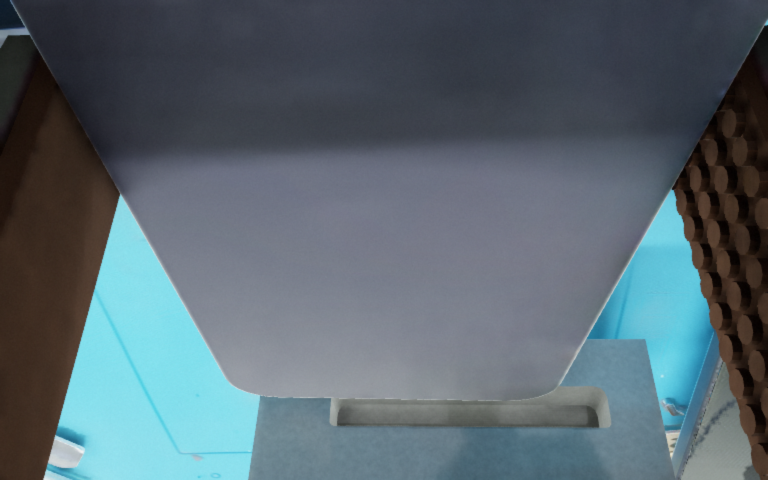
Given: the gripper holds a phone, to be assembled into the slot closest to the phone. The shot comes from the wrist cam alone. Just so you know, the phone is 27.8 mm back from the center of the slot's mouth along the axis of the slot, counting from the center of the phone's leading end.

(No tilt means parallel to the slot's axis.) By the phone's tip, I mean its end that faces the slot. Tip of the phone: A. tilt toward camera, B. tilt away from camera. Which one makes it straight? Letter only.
A

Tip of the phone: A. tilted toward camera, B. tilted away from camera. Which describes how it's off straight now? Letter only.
B

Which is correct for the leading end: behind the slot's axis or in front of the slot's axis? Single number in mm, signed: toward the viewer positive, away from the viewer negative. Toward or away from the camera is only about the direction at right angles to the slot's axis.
4

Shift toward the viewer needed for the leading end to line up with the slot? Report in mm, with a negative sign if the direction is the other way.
-4

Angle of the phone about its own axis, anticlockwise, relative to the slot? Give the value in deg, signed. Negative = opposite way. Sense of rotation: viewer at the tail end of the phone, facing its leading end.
0.5

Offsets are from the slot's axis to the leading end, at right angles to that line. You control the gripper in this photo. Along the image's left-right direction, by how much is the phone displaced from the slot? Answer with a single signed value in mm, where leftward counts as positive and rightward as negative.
+18 mm

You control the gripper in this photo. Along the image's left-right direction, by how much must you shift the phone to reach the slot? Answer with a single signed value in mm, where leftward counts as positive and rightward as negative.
-18 mm

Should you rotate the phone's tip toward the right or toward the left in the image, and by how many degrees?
Toward the right, 3.2°

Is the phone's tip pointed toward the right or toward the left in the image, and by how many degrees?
Toward the left, 3.2°
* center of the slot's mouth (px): (467, 406)
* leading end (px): (392, 380)
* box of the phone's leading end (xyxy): [258, 360, 527, 402]
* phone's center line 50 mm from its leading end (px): (391, 272)
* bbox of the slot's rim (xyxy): [328, 386, 612, 427]
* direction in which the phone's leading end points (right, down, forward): [0.02, 0.55, 0.84]
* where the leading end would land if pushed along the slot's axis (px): (399, 422)
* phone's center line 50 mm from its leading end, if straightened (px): (375, 263)
